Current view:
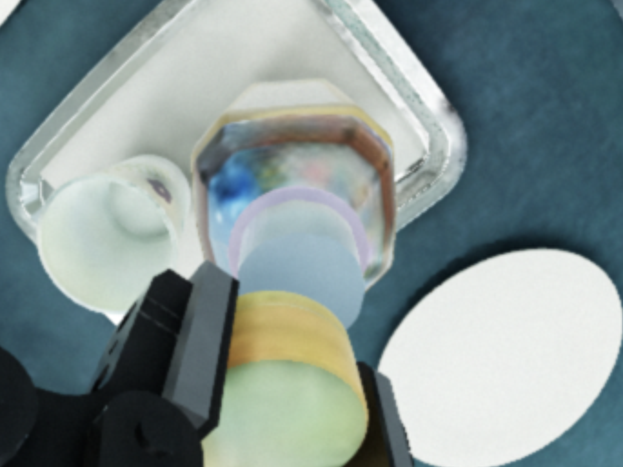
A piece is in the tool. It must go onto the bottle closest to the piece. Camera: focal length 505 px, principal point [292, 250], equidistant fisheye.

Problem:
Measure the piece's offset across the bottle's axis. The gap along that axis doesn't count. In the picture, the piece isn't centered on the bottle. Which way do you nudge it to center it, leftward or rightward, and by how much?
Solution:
Rightward, 6 mm
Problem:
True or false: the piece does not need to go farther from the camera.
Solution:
True
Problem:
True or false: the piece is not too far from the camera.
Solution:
False
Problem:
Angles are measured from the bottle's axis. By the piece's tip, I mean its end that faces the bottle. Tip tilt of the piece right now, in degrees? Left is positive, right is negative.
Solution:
+3°
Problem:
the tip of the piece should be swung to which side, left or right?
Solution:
right
